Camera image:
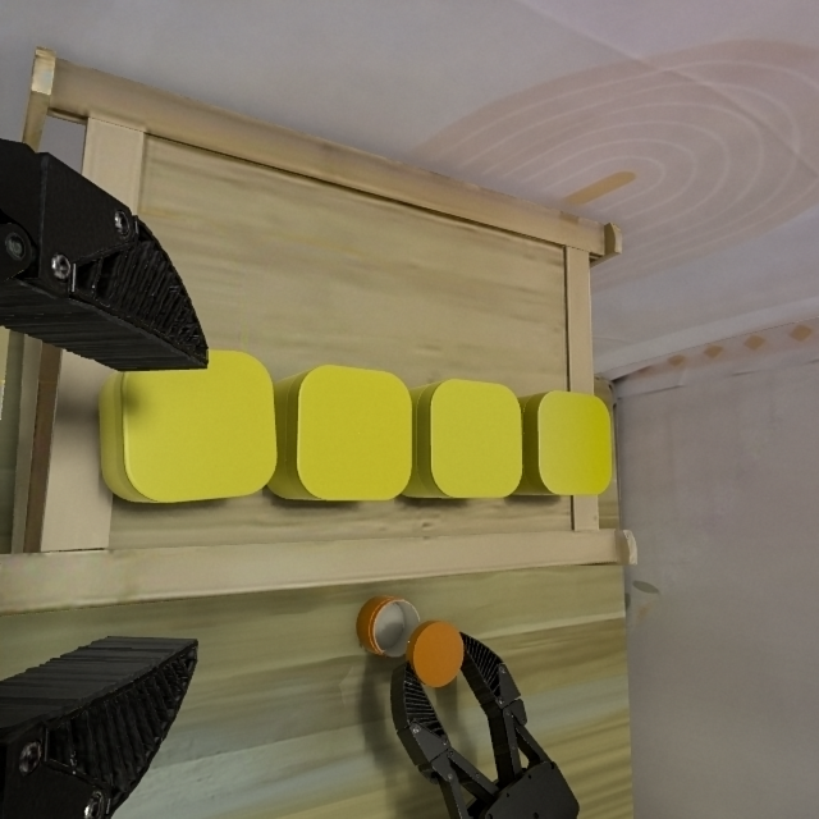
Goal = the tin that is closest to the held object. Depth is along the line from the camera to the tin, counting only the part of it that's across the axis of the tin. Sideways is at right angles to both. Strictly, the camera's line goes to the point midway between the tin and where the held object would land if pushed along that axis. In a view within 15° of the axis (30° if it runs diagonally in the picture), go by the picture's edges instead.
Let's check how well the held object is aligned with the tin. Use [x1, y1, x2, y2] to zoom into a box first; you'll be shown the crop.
[340, 570, 490, 720]
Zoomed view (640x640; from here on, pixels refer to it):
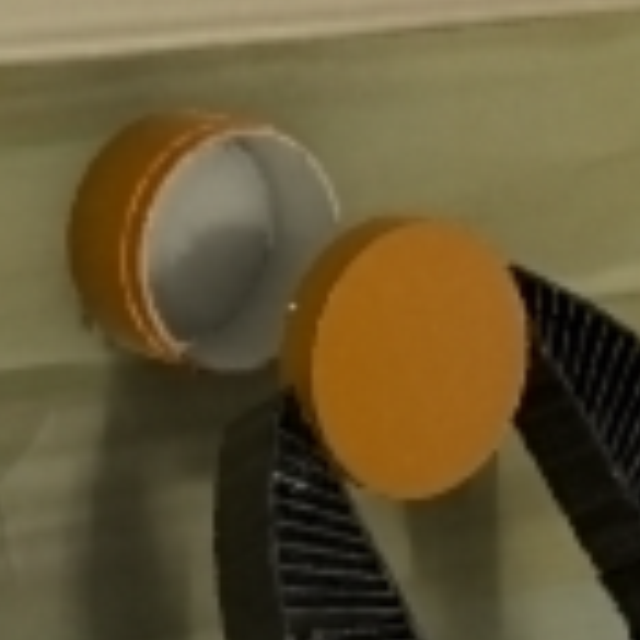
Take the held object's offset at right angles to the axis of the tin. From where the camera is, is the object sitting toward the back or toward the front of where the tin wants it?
back
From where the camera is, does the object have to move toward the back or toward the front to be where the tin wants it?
front
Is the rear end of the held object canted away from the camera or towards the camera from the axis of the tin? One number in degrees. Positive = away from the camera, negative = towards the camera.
0
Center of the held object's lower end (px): [389, 349]
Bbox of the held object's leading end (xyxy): [280, 213, 493, 488]
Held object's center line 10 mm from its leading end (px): [420, 358]
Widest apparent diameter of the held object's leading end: 277 px
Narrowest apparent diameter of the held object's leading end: 211 px
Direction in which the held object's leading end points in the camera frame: [-0.56, 0.12, 0.82]
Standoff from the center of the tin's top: 44 mm
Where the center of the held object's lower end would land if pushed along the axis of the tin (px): [268, 313]
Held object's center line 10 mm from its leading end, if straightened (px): [419, 358]
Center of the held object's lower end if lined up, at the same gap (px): [363, 282]
